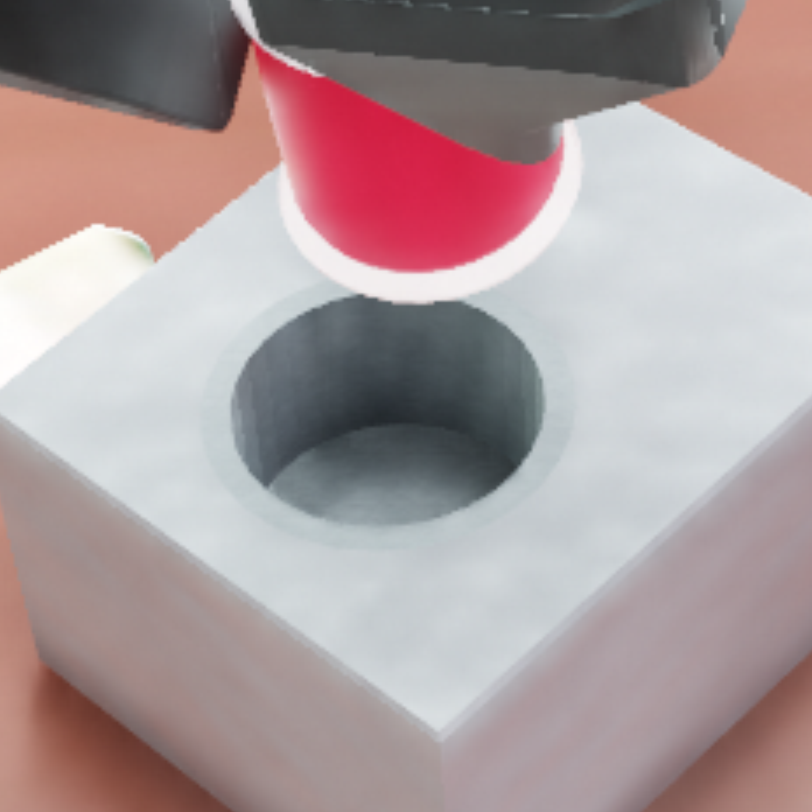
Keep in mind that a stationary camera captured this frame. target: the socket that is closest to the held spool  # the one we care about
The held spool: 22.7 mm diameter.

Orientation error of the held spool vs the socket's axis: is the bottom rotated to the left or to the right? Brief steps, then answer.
Bottom at x=429, y=180
10 mm back along its center line: x=415, y=97
If it were straight, that would be at x=424, y=81
The difference has a component of 10.0 px to the left
At about 13.92 px/mm, that's 10.0 / 13.92 = 0.7 mm
Its upper end leans asin(0.7 / 10) = 4° that way, so its bottom points to the right
So: right
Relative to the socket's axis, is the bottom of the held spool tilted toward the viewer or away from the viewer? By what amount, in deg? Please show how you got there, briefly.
Bottom at x=429, y=180
10 mm back along its center line: x=415, y=97
If it were straight, that would be at x=424, y=81
The difference has a component of 14.3 px toward the viewer
At about 9.44 px/mm, that's 14.3 / 9.44 = 1.5 mm
Its upper end leans asin(1.5 / 10) = 9° that way, so its bottom points away from the viewer
So: away, 9°
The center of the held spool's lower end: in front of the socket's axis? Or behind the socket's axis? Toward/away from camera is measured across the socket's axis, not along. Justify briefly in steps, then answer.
Bottom at x=429, y=180, socket at x=385, y=405
Gap along the axis ≈ 18.3 mm
Pushed straight in, it lands at x=439, y=344
Its miss has a component of 56.2 px away from the viewer
Scale that way ≈ 9.32 px/mm
Offset = 56.2 / 9.32 = 6.0 mm
So: behind
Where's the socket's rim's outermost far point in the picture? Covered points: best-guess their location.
x=379, y=291
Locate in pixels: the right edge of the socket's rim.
x=545, y=392
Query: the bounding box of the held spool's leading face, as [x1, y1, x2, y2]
[280, 60, 583, 306]
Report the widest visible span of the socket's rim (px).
316 px
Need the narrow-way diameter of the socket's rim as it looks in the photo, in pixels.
234 px
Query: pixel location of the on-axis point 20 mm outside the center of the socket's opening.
x=371, y=226
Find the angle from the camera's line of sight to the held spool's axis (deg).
37°
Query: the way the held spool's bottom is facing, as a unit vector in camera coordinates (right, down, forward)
[0.23, 0.46, 0.85]
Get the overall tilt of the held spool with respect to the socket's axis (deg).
10°
